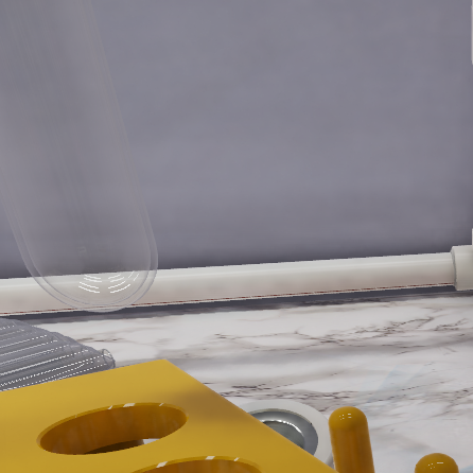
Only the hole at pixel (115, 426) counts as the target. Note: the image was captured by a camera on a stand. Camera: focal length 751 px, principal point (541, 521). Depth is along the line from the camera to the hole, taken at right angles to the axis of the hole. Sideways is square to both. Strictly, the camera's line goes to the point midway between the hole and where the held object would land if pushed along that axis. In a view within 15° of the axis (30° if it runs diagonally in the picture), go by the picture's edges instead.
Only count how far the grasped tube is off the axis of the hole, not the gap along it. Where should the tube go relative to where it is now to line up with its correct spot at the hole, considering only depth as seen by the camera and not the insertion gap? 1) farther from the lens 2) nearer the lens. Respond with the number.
2
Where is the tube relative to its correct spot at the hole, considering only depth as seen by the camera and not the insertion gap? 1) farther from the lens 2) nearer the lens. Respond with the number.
1
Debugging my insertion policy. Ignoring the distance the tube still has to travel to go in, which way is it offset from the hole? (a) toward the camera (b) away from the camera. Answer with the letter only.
b
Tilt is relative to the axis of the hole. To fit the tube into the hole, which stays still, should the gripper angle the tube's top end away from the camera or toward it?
Angle the top end 5 degrees away from the camera.
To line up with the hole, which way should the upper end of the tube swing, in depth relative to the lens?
Away from the lens
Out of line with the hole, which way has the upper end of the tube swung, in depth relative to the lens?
Toward the lens
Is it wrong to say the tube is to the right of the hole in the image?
No
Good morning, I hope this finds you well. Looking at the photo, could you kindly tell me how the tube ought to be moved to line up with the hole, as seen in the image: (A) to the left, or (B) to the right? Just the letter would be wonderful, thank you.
A
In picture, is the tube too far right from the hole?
Yes
